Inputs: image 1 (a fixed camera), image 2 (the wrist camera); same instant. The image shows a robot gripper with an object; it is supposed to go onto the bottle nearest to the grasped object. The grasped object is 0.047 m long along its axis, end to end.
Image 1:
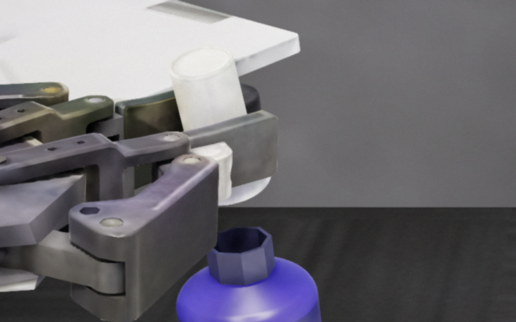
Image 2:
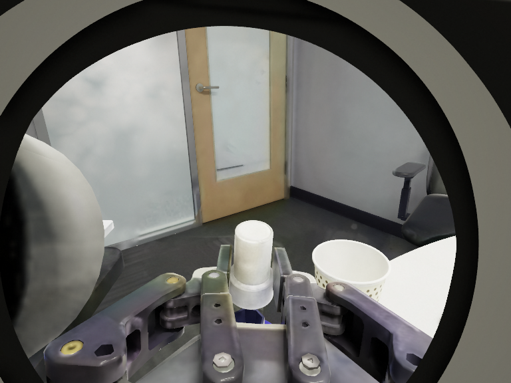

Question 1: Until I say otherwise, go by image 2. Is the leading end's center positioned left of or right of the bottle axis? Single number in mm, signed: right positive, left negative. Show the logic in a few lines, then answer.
Leading end at (250, 291), bottle at (247, 319)
Gap along the axis ≈ 24.0 mm
Pushed straight on, it lands at (251, 321)
Its miss has a component of 4.0 px right
Scale that way ≈ 1.52 px/mm
Offset = 4.0 / 1.52 = 2.6 mm
So: +2.6
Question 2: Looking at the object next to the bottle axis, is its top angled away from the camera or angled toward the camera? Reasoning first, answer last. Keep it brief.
Leading end at (250, 291)
30 mm back along its center line: (252, 254)
If it were straight, that would be at (249, 249)
The difference has a component of 4.1 px toward the camera
At about 0.88 px/mm, that's 4.1 / 0.88 = 4.7 mm
Its top leans asin(4.7 / 30) = 9° that way, so its leading end points away from the camera
So: toward
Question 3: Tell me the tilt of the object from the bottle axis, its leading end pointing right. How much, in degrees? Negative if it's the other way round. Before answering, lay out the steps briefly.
Leading end at (250, 291)
30 mm back along its center line: (252, 254)
If it were straight, that would be at (249, 249)
The difference has a component of 3.5 px right
At about 1.7 px/mm, that's 3.5 / 1.7 = 2.1 mm
Its top leans asin(2.1 / 30) = 4° that way, so its leading end points left
So: -4
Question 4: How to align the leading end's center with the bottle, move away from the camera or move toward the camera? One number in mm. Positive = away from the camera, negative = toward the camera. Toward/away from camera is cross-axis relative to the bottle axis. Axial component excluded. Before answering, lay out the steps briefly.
Image 2: leading end at (250, 291), bottle at (247, 319)
Image 1: leading end at (229, 181), bottle at (238, 240)
Let g be the gap along the axis, d the offset away from image 2's camera, and s the offset to the right in image 2
s ≈ 2.6 mm
In image 2 it looks 16.3 mm out along the axis: 0.74 g + 0.68 d - 0.01 s = 16.3
In image 1 it looks -0.1 mm across the axis (right is positive): 0.8 d + 0.6 s = -0.1
Solving: g = 24.0 mm, d = -2.1 mm
So: +2.1
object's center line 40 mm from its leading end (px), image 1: (205, 80)
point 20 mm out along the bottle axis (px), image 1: (231, 188)
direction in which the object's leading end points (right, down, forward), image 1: [0.19, 0.83, 0.52]
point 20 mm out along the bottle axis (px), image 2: (246, 294)
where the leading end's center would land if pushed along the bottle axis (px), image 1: (238, 244)
